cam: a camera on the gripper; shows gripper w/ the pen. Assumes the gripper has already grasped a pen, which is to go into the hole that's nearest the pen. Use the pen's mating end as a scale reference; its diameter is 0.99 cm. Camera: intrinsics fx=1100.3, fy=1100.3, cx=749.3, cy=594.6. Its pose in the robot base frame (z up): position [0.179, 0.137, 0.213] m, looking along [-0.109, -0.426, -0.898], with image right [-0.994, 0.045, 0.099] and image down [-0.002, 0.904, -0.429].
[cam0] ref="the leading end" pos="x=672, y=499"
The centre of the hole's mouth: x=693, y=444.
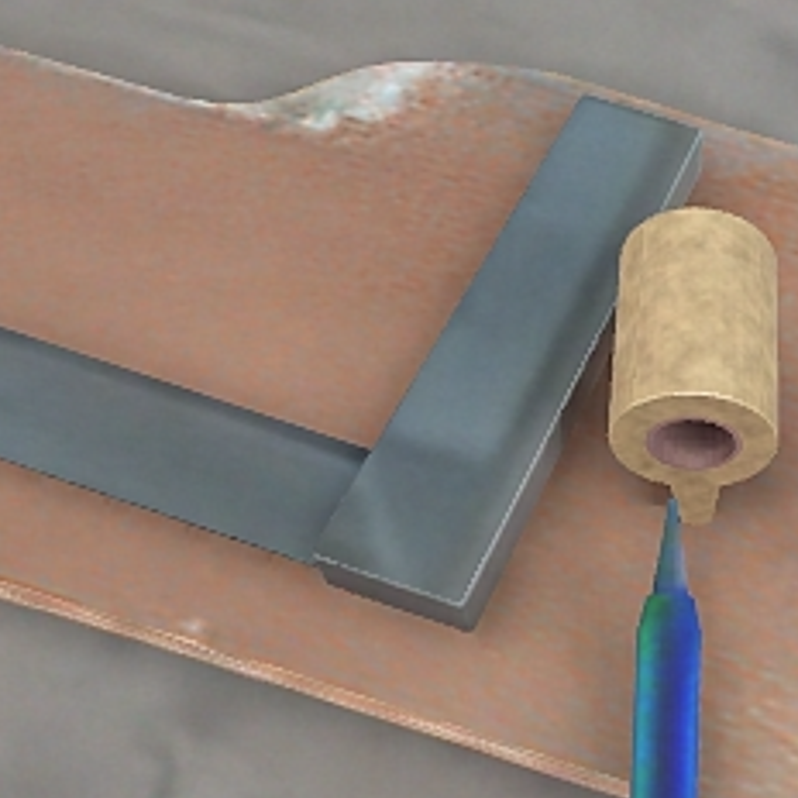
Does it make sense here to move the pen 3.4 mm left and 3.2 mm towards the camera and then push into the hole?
No. That move goes the wrong way. Swing the pen's rear end 12° towards the camera, pivoting on its leading end. Shift the pen 3.4 mm right and 3.2 mm towards the camera. Then slide it straight in.
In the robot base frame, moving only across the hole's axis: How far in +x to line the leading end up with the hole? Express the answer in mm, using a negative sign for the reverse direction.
-3.3
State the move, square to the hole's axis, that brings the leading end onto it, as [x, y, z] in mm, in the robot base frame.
[-3.3, 0.2, 3.2]
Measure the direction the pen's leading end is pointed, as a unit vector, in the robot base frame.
[-0.04, -0.98, 0.21]
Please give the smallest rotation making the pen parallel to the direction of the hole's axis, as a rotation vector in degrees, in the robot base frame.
[12, -1, -1]
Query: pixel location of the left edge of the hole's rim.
x=650, y=442
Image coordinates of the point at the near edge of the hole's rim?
x=694, y=419
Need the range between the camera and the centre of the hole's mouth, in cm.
20.3 cm
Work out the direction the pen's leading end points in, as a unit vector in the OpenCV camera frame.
[0.01, -0.97, 0.23]
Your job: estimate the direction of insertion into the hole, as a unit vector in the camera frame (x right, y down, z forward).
[0.00, -0.90, 0.43]
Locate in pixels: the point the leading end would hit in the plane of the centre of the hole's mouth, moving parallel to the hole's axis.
x=674, y=452
